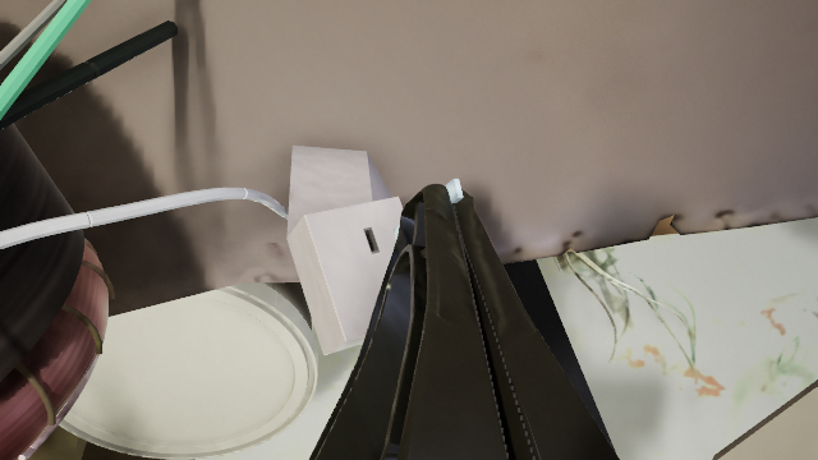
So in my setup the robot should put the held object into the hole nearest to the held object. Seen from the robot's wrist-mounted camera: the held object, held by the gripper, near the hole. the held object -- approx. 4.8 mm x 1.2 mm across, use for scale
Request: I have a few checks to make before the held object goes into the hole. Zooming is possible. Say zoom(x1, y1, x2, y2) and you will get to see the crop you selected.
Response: zoom(320, 180, 450, 310)
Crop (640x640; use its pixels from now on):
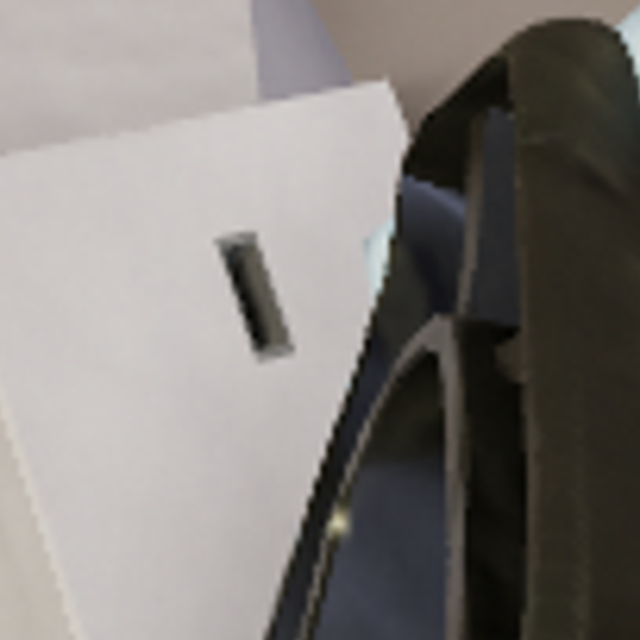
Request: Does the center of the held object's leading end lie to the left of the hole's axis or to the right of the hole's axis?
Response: Right
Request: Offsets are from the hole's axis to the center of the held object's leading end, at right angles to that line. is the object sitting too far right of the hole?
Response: yes
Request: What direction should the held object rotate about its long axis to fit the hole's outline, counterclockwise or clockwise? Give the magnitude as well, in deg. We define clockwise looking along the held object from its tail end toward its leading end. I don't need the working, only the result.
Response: 11 degrees counterclockwise
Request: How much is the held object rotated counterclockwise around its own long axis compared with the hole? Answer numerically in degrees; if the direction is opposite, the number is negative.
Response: -11
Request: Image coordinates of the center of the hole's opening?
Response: (255, 295)
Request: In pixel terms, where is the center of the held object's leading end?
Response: (379, 286)
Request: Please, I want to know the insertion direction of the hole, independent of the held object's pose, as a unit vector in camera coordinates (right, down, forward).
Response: [-0.40, 0.34, 0.85]
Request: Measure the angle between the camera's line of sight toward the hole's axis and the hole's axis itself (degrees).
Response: 29
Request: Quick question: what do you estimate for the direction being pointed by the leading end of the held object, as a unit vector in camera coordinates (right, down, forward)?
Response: [-0.40, 0.33, 0.85]
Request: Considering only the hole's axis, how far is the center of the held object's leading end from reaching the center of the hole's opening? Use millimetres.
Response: 2.7 mm
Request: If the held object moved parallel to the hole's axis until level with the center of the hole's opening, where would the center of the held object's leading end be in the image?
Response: (359, 304)
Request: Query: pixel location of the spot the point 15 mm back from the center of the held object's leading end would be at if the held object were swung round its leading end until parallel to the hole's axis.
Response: (509, 176)
